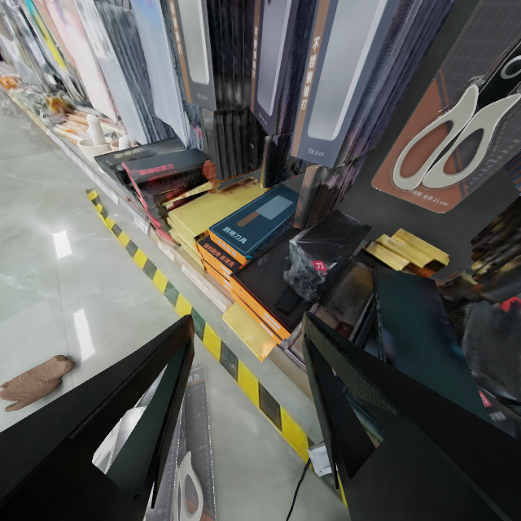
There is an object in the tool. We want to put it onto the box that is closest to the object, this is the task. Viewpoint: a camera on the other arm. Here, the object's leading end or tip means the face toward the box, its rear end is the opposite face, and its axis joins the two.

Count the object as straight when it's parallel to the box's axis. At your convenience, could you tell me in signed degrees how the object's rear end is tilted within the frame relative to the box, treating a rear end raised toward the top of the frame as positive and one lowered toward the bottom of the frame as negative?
+7°

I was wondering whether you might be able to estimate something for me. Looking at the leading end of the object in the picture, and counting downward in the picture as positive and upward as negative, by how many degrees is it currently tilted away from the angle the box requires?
+7°

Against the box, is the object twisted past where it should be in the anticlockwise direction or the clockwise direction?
anticlockwise

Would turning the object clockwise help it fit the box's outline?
Yes.

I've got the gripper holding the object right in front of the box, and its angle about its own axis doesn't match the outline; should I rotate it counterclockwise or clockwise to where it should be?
Rotate it 19° clockwise.

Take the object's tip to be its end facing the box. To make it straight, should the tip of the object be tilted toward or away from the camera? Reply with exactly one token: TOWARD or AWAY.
TOWARD

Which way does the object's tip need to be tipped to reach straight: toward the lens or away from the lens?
Toward the lens, by 2°.

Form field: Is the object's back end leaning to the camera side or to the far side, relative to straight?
The back end leans 2° to the camera side.
